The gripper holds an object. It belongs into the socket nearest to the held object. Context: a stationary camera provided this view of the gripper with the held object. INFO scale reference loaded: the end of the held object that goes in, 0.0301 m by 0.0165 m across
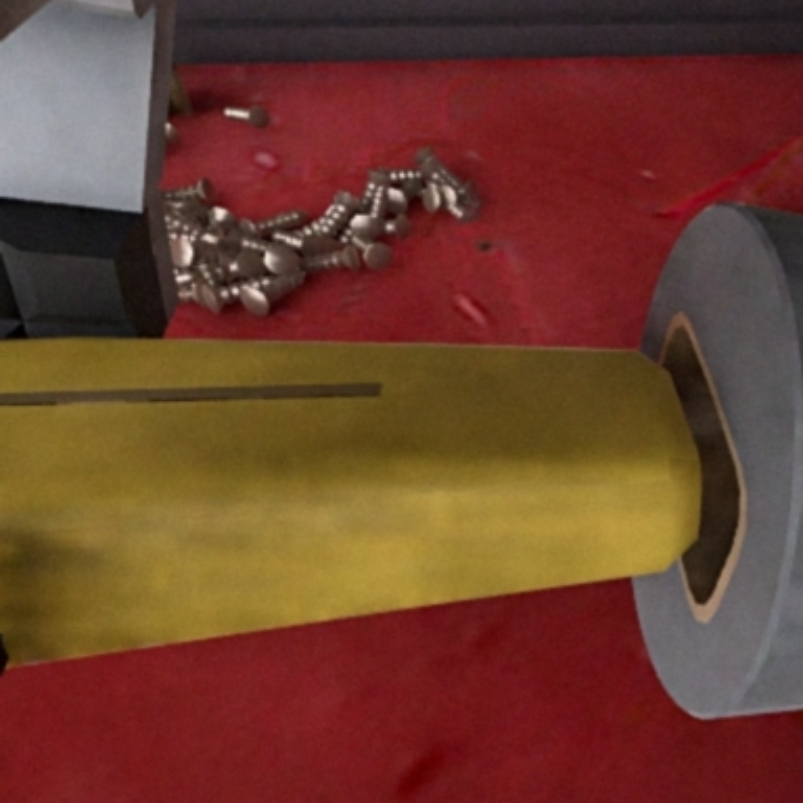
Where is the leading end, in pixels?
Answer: (681, 451)
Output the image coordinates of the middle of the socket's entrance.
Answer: (689, 455)
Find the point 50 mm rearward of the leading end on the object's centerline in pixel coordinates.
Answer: (108, 484)
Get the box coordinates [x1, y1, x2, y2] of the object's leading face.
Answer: [663, 362, 704, 552]
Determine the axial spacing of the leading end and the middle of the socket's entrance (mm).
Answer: 1.7 mm
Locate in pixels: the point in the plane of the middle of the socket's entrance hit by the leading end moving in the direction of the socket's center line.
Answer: (696, 451)
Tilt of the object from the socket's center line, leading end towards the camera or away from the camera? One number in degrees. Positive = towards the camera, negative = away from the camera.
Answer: 9
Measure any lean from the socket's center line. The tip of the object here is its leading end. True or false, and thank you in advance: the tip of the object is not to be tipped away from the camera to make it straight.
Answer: False
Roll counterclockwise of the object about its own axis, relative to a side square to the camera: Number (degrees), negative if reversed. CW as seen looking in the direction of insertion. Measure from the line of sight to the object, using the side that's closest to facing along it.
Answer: -32
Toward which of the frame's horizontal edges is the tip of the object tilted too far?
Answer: Toward the top edge
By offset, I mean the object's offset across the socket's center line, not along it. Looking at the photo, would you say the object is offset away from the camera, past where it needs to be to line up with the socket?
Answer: No
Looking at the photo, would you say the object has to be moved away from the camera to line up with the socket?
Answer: Yes
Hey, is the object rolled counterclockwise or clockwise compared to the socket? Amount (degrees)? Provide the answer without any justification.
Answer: Counterclockwise, 12°
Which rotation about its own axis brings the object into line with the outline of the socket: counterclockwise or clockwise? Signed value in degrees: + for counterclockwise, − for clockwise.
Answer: -12
